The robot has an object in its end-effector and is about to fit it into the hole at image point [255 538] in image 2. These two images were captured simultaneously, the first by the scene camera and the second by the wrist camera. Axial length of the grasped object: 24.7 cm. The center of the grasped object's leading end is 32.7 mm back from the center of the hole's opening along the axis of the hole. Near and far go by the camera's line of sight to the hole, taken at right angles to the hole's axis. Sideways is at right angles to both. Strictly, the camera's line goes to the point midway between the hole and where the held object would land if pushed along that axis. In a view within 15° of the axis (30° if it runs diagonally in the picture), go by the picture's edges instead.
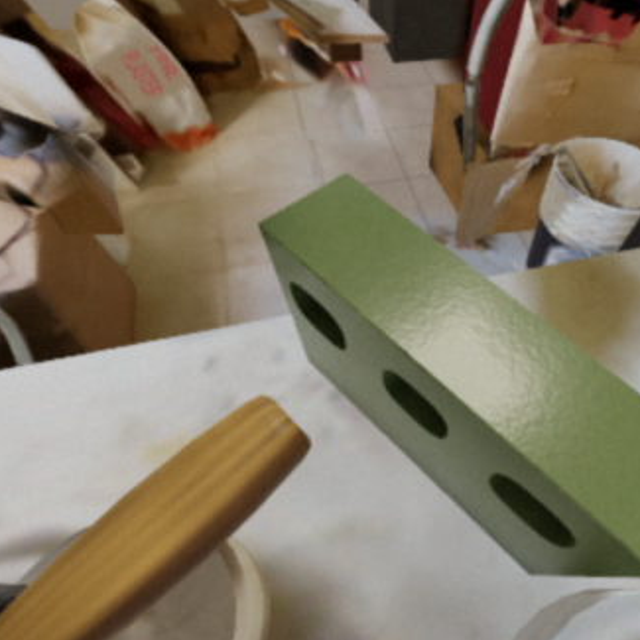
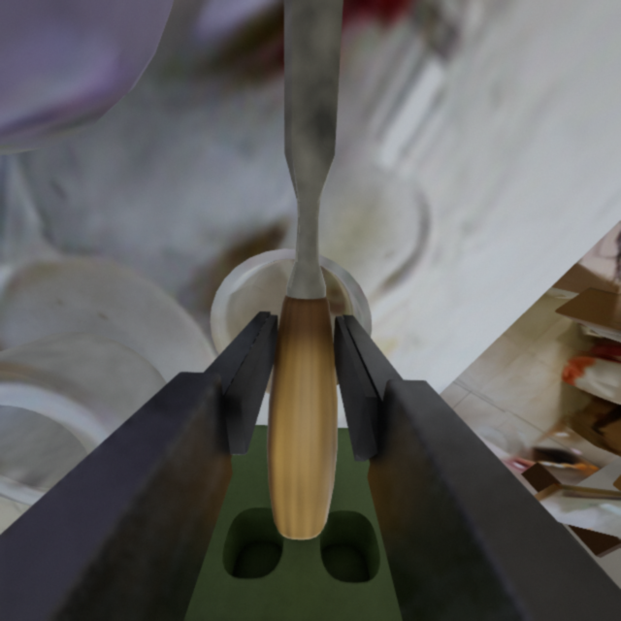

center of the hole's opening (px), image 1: (413, 404)
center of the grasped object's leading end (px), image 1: (290, 417)
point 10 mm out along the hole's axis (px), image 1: (393, 424)
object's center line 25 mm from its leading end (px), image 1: (224, 476)
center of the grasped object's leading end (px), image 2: (300, 513)
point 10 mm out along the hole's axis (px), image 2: (253, 528)
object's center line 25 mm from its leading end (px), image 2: (301, 473)
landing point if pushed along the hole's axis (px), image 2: (299, 551)
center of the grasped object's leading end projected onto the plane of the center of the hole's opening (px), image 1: (364, 355)

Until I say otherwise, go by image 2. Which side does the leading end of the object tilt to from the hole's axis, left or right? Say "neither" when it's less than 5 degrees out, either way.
neither

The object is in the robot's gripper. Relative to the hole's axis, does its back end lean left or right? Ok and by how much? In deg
1 degree right

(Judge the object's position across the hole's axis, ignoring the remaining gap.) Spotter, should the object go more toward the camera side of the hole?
No

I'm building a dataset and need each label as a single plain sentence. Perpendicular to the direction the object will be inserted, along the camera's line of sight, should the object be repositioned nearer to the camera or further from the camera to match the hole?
It should be repositioned further from the camera.

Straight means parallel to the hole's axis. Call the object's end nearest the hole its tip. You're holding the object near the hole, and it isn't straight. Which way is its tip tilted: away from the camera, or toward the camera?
toward

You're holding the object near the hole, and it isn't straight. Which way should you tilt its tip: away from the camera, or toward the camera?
away

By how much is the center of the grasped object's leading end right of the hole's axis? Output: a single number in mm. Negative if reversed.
23.0

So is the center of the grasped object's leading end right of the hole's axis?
yes
